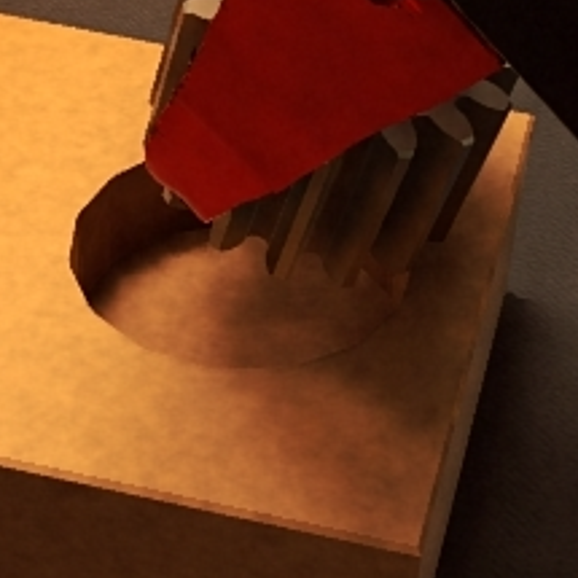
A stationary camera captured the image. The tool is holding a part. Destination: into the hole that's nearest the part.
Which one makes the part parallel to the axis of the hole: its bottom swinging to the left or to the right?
right
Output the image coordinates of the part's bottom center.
(303,159)
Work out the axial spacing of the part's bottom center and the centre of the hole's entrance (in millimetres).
8.1
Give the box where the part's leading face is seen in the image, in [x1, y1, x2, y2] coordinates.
[142, 41, 457, 288]
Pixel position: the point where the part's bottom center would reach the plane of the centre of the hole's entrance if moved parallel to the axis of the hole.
(300,206)
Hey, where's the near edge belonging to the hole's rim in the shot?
(234,370)
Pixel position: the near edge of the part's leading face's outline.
(293,284)
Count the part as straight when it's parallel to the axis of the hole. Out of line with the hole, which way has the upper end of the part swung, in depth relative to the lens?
Toward the lens
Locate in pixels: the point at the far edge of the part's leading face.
(312,46)
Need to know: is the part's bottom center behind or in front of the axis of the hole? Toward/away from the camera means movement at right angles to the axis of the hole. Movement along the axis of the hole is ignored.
behind
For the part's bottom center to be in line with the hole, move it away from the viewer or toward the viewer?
toward
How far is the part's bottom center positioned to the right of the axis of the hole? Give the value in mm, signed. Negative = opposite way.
7.4
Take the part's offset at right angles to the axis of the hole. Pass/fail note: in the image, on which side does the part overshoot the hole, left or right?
Right
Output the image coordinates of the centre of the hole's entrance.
(242,248)
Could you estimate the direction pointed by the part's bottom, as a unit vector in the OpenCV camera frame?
[-0.28, 0.58, 0.76]
